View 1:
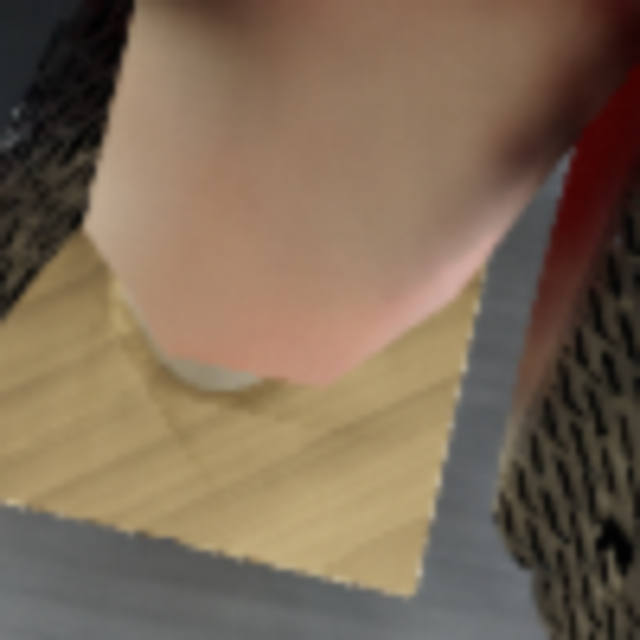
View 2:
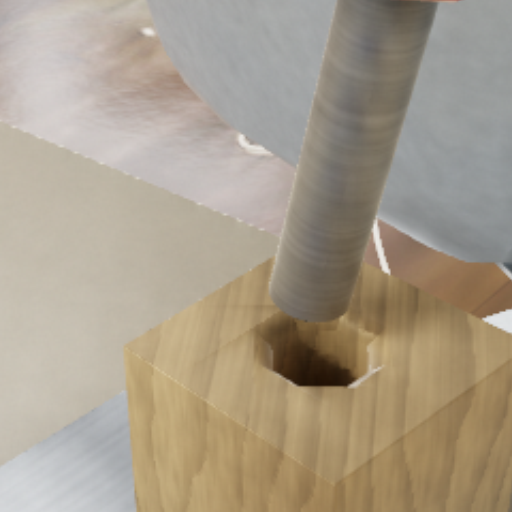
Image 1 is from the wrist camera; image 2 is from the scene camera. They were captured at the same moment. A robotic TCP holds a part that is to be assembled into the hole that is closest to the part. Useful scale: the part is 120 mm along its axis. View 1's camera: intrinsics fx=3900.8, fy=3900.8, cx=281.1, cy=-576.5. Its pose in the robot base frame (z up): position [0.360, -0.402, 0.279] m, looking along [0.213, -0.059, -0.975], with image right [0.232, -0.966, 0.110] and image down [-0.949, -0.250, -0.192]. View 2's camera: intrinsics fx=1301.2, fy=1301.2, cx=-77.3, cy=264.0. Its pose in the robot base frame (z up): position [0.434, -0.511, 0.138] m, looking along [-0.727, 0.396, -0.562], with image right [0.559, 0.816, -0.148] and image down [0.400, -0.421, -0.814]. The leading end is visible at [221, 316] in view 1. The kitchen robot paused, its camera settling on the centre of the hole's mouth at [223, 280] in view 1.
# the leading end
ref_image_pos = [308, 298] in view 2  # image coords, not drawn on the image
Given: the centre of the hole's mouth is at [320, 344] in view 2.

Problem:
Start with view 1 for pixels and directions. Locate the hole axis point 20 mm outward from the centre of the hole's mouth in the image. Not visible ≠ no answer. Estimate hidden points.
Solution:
[259, 289]

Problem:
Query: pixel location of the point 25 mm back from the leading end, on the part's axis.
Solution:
[255, 240]

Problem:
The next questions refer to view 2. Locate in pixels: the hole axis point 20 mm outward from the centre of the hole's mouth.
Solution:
[325, 185]

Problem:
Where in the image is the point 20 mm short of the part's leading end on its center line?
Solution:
[349, 144]

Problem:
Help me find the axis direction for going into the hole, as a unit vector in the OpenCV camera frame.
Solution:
[0.15, 0.81, 0.56]

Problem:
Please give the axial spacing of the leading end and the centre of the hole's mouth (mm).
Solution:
5.0 mm

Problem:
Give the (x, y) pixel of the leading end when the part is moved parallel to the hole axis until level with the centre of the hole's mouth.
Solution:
[307, 335]

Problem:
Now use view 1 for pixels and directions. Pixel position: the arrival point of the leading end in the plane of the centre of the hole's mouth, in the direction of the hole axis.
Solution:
[213, 313]

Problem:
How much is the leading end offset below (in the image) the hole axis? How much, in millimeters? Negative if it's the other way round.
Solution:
1.9

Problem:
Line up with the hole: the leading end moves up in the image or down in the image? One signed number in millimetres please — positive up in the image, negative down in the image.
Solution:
1.9

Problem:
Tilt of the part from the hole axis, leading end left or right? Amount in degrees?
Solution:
Right, 1°

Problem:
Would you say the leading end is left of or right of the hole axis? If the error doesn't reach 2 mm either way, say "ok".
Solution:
ok

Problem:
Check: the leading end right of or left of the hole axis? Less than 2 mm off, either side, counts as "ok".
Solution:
ok

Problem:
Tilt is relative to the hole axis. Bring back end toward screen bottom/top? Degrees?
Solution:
Toward screen bottom, 10°

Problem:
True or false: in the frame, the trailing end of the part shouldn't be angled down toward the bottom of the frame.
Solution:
False

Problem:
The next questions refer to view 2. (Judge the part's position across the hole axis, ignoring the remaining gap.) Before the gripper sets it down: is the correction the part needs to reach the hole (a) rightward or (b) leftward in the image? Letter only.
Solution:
a

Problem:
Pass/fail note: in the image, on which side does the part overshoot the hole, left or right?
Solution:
Left
